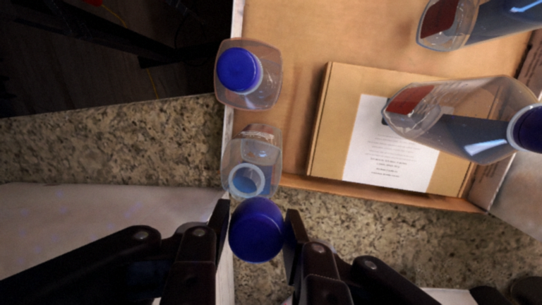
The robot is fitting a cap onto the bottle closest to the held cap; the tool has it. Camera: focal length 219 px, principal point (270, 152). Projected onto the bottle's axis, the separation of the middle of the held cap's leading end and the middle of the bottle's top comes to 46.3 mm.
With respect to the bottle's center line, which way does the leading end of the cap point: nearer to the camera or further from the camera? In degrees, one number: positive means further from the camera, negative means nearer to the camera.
+5
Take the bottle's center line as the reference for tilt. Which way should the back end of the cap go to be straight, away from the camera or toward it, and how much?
Away from the camera, 5 degrees.
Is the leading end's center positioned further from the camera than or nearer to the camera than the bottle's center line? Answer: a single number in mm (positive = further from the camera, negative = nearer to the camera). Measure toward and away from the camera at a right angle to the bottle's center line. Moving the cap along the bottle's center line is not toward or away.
-6.7
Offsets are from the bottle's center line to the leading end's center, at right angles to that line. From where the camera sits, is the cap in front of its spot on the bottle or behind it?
in front
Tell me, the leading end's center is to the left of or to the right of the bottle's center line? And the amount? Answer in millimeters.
15.8 mm right
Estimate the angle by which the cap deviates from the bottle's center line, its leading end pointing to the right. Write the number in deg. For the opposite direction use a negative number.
-3
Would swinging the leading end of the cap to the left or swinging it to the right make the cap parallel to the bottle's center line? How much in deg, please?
3 degrees right
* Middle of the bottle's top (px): (242, 189)
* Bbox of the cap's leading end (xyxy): [232, 195, 282, 241]
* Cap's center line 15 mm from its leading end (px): (256, 232)
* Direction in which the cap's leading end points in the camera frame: [-0.03, -0.19, 0.98]
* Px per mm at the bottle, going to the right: 1.2
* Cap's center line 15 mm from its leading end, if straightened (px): (254, 234)
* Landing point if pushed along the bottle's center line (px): (263, 187)
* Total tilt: 6 degrees
